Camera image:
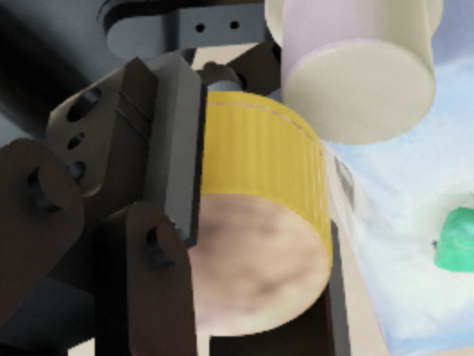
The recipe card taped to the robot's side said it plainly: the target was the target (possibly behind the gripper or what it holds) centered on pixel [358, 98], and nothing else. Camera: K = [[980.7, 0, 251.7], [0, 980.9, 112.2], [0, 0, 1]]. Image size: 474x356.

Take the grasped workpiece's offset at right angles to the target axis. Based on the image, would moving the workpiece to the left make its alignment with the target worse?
Yes
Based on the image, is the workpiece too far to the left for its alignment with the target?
Yes
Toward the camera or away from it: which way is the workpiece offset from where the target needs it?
Away
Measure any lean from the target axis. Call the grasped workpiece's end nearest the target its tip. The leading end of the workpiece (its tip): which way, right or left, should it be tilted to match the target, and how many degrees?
Right, 2.2°
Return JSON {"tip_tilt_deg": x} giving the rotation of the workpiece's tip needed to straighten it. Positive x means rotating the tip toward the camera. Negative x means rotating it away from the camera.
{"tip_tilt_deg": 9.7}
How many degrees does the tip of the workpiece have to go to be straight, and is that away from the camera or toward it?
9.7°, toward the camera
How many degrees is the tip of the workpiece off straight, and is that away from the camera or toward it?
9.7°, away from the camera
